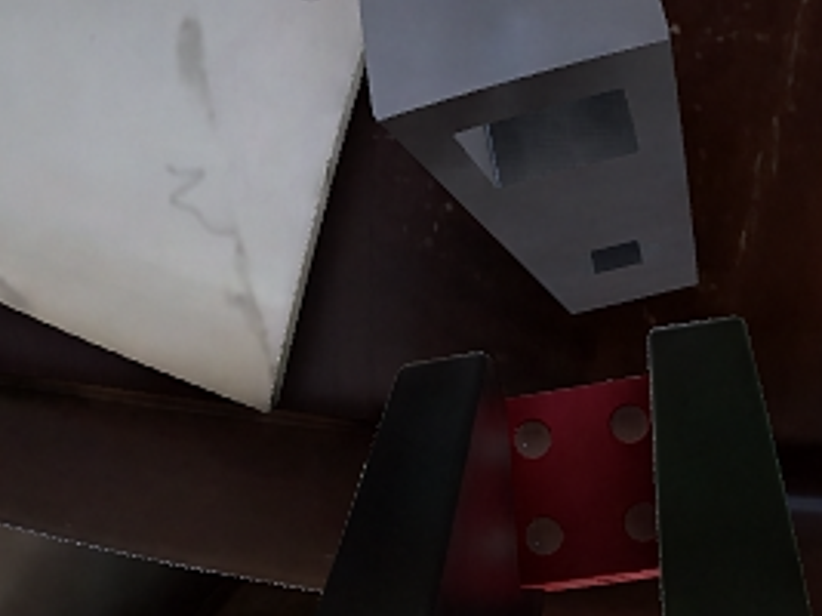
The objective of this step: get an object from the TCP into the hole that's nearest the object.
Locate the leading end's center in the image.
[589, 407]

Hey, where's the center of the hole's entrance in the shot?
[554, 142]

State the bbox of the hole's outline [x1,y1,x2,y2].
[452, 87, 640, 188]

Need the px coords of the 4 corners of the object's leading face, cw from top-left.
[482, 400], [668, 369], [680, 412], [526, 437]

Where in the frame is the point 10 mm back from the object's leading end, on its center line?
[605, 523]

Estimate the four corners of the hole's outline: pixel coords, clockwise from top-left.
[452, 134], [624, 87], [640, 151], [496, 188]

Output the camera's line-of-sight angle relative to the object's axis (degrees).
75.5

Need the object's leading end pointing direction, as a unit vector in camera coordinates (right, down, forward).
[-0.12, -0.94, 0.33]

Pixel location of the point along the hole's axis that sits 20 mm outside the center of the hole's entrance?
[597, 341]

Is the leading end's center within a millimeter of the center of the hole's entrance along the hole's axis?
no

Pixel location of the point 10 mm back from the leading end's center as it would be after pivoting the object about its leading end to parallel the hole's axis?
[614, 522]

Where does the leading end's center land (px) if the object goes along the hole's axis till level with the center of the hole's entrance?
[530, 130]

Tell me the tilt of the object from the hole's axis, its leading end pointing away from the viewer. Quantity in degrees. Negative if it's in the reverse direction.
9.4

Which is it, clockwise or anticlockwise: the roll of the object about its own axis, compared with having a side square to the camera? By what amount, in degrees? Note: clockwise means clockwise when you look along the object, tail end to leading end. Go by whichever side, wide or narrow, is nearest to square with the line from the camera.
7.7 degrees anticlockwise

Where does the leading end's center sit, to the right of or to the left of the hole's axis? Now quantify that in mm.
1.9 mm left

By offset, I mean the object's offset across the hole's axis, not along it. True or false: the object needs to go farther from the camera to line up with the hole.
True
